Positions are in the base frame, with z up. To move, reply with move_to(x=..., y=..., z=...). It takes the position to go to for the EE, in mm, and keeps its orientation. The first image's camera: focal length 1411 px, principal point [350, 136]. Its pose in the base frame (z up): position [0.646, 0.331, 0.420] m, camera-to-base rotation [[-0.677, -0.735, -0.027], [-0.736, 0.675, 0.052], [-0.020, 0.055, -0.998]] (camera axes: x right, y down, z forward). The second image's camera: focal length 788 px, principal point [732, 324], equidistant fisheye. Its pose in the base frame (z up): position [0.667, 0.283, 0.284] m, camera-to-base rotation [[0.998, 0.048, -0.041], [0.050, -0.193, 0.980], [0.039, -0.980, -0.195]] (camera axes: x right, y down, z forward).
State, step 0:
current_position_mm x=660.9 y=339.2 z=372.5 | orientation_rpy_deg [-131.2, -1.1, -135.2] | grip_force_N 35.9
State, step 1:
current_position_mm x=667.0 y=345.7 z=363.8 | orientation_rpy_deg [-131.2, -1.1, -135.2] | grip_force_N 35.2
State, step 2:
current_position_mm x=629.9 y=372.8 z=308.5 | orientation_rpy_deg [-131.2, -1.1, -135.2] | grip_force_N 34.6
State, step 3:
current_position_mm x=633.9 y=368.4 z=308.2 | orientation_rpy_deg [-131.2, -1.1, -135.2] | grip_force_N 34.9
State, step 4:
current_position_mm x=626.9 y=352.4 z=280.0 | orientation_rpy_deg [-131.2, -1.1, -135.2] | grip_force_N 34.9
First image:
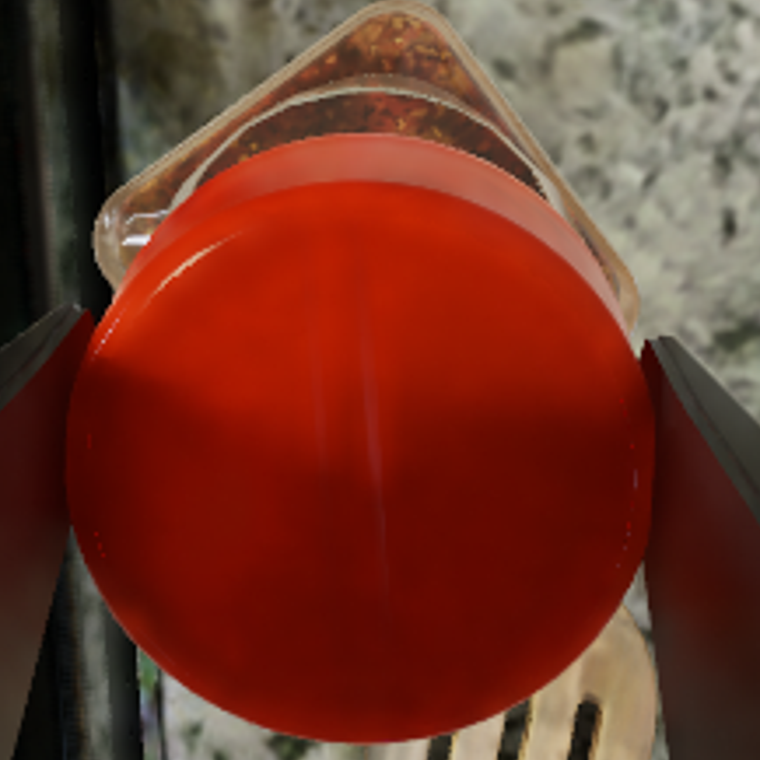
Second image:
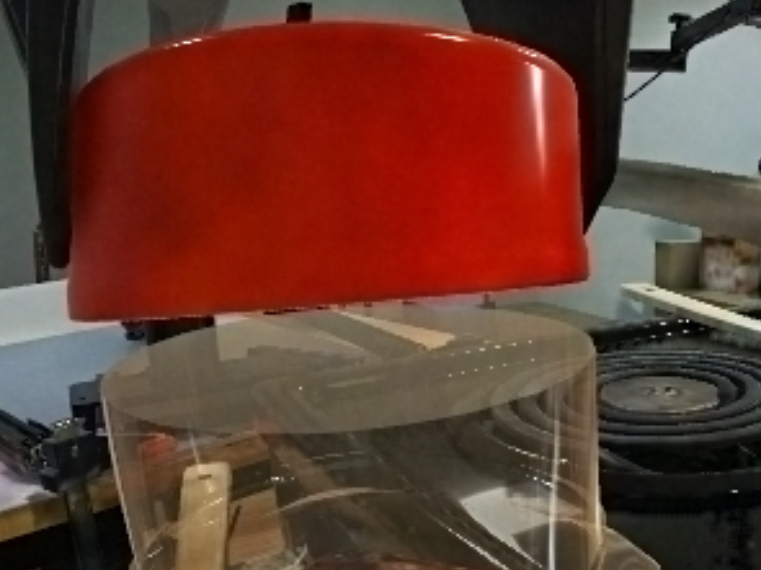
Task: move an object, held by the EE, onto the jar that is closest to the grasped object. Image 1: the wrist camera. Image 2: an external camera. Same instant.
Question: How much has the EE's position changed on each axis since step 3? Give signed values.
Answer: x=-7.0 y=-16.0 z=-28.2

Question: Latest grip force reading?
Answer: 34.9 N

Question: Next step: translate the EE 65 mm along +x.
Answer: move_to(x=691.9, y=352.4, z=280.0)
